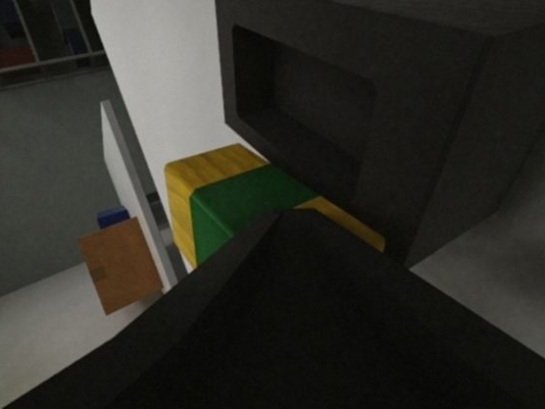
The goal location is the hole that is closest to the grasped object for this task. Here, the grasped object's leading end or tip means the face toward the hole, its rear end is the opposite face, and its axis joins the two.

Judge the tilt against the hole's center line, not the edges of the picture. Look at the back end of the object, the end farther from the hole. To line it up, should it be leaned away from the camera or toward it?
Away
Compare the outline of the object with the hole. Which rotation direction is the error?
Counterclockwise
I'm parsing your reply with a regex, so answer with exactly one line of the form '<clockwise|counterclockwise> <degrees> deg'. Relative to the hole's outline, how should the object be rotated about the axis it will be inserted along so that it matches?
clockwise 5 deg
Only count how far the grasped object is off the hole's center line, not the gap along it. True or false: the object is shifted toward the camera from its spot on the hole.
False
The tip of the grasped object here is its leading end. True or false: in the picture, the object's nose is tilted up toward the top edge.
False
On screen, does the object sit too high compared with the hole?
No
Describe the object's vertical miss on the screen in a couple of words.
Too far down
